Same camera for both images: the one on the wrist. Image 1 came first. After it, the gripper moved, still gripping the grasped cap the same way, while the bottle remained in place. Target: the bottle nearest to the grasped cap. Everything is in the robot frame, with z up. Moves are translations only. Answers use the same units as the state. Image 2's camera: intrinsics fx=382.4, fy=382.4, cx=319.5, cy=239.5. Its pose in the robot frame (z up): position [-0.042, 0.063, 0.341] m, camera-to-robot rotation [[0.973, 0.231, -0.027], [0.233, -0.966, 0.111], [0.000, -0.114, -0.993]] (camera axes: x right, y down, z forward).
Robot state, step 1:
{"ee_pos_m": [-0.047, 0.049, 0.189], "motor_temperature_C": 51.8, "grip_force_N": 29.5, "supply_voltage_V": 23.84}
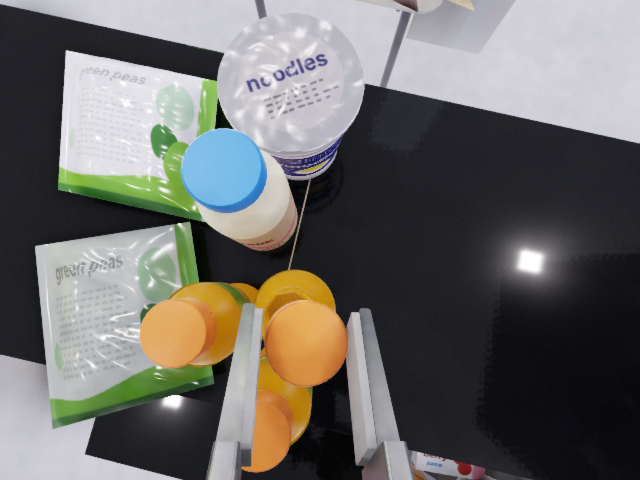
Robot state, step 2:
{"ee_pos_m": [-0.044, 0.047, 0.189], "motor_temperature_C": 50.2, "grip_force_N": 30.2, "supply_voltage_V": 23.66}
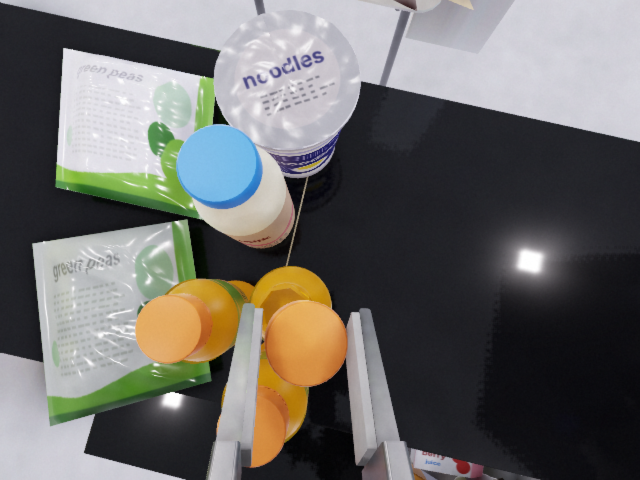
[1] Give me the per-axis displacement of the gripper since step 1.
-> [0.003, -0.002, 0.000]
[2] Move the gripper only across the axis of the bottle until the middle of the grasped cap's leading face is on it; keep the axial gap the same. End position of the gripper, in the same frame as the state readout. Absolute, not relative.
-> [-0.056, 0.054, 0.189]
